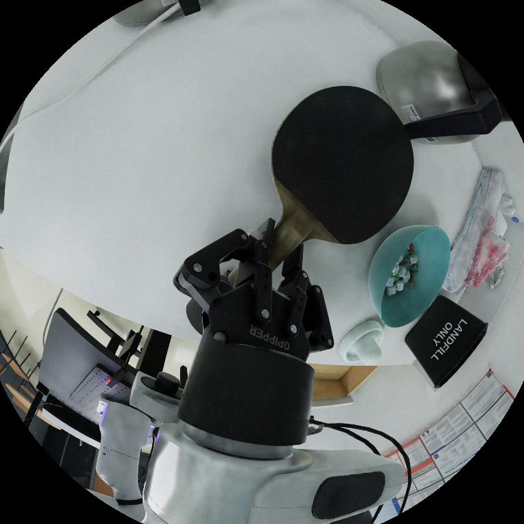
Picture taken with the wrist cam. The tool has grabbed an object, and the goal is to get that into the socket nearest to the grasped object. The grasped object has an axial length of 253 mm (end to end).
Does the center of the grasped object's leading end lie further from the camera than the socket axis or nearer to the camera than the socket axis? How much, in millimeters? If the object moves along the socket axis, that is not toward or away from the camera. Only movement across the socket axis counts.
Unclear from this view: somewhere between 1.0 mm nearer and 10.0 mm further. A closer look or another angle would help.
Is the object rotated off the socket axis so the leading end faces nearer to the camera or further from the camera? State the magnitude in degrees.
further, 3.6°
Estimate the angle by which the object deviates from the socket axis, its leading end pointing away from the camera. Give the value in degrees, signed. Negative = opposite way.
+3.6
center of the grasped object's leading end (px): [240, 286]
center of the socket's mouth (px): [232, 294]
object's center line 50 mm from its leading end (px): [272, 251]
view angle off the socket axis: 65.7°
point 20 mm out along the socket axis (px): [245, 281]
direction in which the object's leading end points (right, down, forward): [-0.66, 0.71, 0.26]
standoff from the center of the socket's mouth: 9.7 mm
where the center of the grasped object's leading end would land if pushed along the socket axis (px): [234, 292]
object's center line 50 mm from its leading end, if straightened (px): [273, 251]
